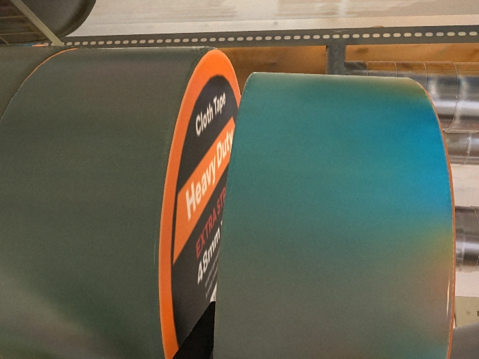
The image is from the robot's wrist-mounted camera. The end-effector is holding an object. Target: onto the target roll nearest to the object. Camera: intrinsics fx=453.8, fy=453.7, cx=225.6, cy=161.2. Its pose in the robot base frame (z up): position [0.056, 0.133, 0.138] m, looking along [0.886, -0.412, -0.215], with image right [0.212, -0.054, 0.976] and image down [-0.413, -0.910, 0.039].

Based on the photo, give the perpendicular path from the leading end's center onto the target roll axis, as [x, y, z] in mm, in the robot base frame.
[4.6, 8.2, 0.0]
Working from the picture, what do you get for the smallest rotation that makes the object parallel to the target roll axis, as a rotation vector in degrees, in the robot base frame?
[-3, -4, 0]
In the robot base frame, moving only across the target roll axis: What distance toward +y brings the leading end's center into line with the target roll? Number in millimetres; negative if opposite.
8
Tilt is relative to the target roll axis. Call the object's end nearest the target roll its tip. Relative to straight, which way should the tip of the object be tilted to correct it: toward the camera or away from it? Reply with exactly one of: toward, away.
away
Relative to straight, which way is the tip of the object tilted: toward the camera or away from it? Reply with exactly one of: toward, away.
toward
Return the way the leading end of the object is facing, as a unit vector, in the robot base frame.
[-0.06, 0.06, -1.00]
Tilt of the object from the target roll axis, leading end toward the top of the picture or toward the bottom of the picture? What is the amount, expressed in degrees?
1 degree up
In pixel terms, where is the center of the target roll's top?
(219, 220)
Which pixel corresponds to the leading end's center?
(241, 248)
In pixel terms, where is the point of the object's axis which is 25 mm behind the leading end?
(311, 254)
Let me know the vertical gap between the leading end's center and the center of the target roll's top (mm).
9
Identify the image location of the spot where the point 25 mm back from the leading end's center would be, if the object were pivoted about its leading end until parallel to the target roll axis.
(311, 253)
